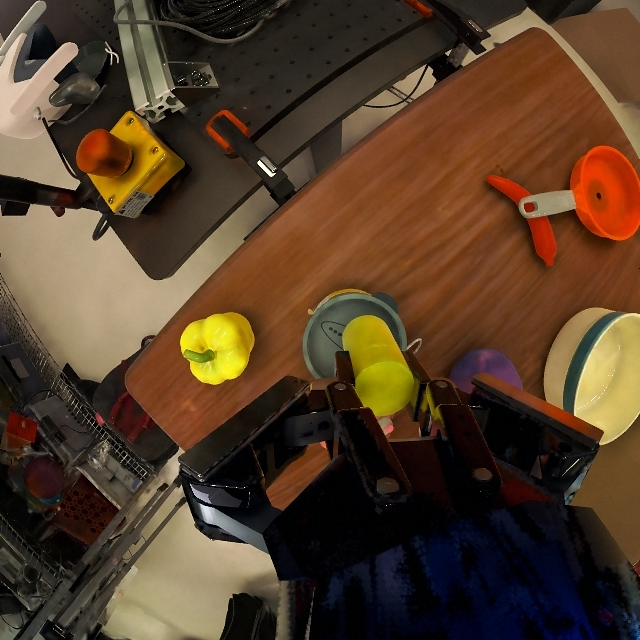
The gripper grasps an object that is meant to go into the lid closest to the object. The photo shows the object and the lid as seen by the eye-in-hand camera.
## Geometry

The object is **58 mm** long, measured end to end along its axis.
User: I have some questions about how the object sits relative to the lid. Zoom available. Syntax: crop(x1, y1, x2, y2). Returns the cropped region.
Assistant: crop(250, 220, 480, 450)
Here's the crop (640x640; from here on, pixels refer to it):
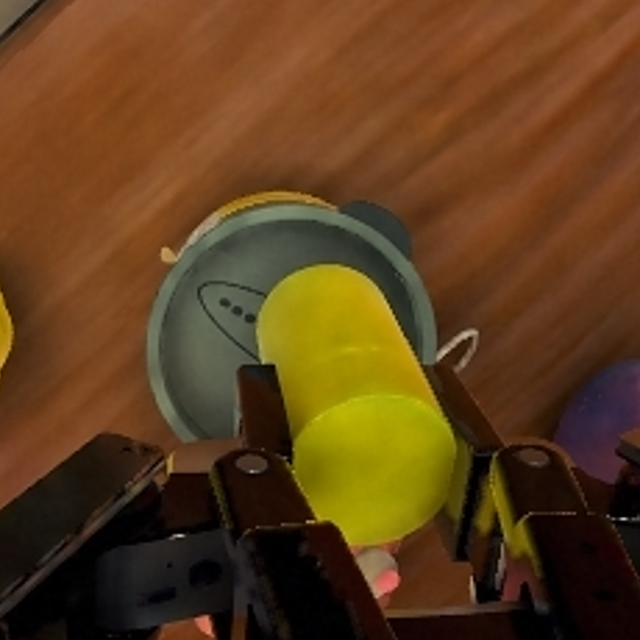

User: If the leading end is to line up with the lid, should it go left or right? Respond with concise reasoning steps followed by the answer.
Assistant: Leading end at (323, 327), lid at (292, 352)
Gap along the axis ≈ 3.5 mm
Pushed straight in, it lands at (322, 323)
Its miss has a component of 28.6 px right
Scale that way ≈ 4.47 px/mm
Offset = 28.6 / 4.47 = 6.4 mm
Answer: left

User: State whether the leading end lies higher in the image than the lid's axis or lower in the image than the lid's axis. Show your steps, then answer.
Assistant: Leading end at (323, 327), lid at (292, 352)
Gap along the axis ≈ 3.5 mm
Pushed straight in, it lands at (322, 323)
Its miss has a component of 28.6 px toward the top of the picture
Scale that way ≈ 4.37 px/mm
Offset = 28.6 / 4.37 = 6.5 mm
Answer: higher

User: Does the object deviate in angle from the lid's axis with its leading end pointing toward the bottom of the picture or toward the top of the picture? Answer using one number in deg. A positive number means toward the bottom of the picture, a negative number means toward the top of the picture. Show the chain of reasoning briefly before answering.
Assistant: Leading end at (323, 327)
50 mm back along its center line: (362, 448)
If it were straight, that would be at (354, 396)
The difference has a component of 54.0 px toward the bottom of the picture
At about 5.67 px/mm, that's 54.0 / 5.67 = 9.5 mm
Its tail end leans asin(9.5 / 50) = 11° that way, so its leading end points toward the top of the picture
Answer: -11

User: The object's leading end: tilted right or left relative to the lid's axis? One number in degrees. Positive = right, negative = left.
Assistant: -2

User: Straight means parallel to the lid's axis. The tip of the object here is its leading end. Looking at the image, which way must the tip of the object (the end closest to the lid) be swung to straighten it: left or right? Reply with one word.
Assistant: right

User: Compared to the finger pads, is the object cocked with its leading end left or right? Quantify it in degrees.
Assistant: 0 degrees
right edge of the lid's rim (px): (423, 352)
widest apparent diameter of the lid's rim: 264 px
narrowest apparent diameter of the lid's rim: 253 px
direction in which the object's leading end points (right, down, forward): [0.00, -0.36, 0.93]
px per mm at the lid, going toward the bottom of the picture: 4.3
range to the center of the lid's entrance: 20.2 cm
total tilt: 11 degrees
